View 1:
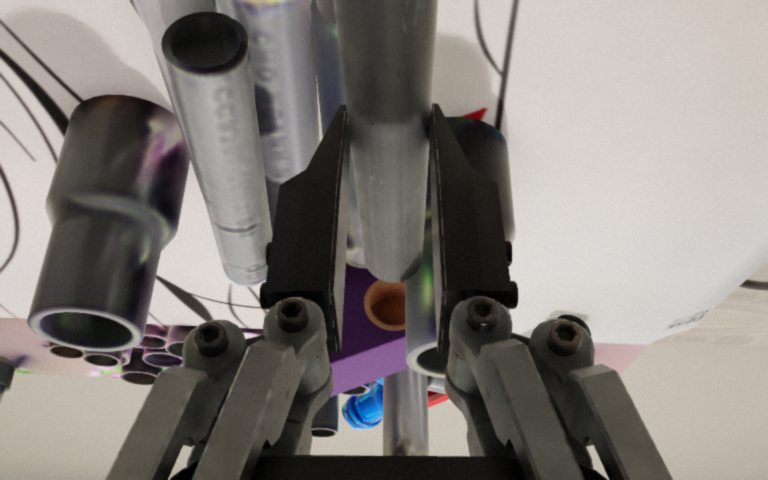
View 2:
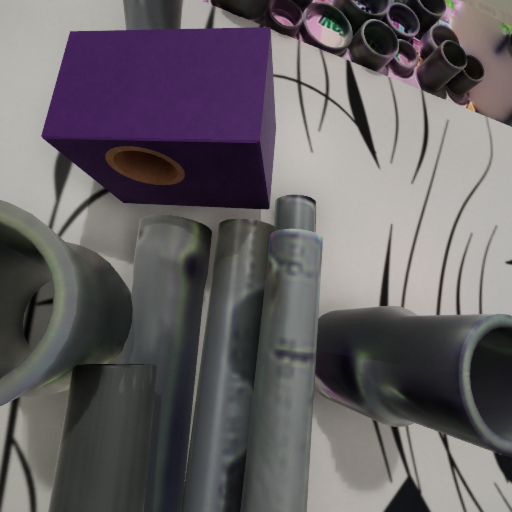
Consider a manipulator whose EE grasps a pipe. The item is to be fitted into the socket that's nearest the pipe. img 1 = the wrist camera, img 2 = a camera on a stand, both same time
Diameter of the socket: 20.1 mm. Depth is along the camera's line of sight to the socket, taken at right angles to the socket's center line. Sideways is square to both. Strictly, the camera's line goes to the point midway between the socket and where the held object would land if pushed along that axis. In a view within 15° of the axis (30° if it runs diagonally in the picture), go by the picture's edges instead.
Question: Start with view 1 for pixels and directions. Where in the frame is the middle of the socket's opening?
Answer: [394, 303]
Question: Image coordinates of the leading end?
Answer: [393, 256]
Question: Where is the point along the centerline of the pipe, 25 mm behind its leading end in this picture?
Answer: [392, 222]
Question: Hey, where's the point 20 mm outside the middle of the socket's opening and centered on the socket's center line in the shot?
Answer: [396, 280]
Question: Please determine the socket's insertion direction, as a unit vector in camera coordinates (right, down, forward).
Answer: [-0.03, 0.51, 0.86]
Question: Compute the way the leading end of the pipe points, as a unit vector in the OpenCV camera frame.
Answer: [0.02, 0.43, 0.90]
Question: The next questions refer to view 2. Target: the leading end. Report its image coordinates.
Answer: [117, 364]
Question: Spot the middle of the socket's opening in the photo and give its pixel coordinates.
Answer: [146, 167]
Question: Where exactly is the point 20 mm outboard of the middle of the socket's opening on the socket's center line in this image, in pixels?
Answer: [135, 225]
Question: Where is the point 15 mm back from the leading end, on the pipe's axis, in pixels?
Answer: [108, 431]
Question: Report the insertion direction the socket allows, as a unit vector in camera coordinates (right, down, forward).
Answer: [0.09, -0.97, 0.23]
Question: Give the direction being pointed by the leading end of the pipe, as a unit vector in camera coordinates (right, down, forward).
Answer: [0.00, -0.95, 0.31]
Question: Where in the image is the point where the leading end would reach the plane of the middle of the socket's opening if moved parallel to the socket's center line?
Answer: [155, 151]
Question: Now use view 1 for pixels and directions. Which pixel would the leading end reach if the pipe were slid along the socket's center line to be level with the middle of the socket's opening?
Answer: [386, 329]
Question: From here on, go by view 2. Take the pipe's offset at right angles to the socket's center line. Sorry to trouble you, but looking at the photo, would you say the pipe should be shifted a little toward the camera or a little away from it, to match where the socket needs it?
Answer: away
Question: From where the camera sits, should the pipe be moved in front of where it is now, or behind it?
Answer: behind
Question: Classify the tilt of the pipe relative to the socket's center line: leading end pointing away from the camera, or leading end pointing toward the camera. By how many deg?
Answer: 6 degrees away
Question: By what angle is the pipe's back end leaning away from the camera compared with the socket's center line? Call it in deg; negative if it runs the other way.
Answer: -6
